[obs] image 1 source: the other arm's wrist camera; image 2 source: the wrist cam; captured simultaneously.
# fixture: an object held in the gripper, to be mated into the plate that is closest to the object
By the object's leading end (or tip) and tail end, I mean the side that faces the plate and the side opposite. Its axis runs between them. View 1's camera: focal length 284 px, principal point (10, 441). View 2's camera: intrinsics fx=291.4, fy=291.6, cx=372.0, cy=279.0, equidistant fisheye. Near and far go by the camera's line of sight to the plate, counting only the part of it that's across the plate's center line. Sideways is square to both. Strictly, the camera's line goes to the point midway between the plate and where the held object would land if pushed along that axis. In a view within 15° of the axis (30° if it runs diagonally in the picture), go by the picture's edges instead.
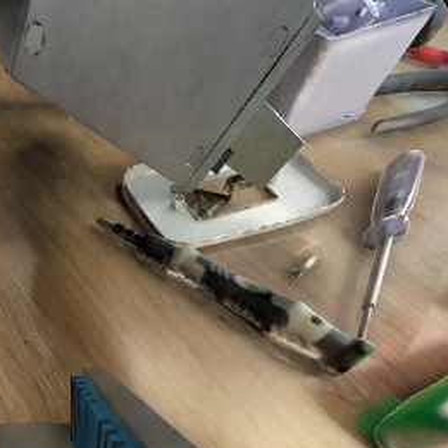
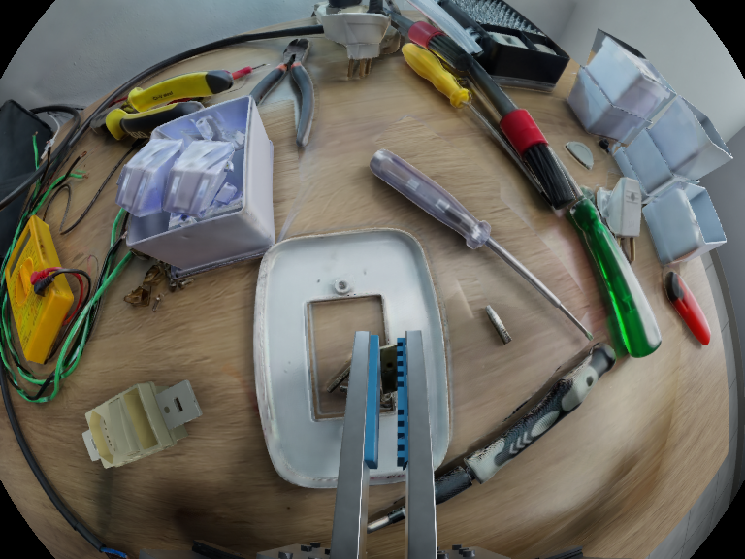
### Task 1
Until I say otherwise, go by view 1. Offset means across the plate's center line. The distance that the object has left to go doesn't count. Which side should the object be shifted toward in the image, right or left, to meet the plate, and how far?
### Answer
Left, 8.4 mm
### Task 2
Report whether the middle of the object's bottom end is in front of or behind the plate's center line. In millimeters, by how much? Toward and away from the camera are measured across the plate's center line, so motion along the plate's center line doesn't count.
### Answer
In front, 16.8 mm
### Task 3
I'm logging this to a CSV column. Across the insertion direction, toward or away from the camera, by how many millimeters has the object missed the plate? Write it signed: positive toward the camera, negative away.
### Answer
16.8
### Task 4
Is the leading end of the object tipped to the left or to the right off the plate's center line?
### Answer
Right
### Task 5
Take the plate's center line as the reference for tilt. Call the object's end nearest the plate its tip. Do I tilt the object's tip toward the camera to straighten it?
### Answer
Yes.
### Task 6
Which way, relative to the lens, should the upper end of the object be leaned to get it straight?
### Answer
Away from the lens
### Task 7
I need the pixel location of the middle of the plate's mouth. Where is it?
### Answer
(228, 184)
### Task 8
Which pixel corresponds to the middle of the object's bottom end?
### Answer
(242, 185)
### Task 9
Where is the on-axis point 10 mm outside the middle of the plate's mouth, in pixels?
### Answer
(238, 166)
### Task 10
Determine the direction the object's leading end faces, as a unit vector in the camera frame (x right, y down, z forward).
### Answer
[0.22, 0.33, 0.92]
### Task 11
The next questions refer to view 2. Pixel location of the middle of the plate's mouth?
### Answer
(348, 356)
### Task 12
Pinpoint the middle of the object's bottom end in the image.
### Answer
(388, 367)
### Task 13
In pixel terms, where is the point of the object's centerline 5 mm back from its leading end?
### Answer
(389, 369)
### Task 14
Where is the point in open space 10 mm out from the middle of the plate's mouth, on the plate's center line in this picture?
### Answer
(347, 355)
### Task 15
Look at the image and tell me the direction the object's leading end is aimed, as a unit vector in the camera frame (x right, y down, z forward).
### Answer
[-0.01, 0.14, 0.99]
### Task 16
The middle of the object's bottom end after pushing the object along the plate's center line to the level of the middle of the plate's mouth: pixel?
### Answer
(387, 367)
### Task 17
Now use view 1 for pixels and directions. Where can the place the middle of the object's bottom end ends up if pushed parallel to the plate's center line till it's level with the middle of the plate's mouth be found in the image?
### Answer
(232, 202)
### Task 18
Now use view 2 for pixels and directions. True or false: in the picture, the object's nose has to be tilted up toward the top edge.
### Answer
False
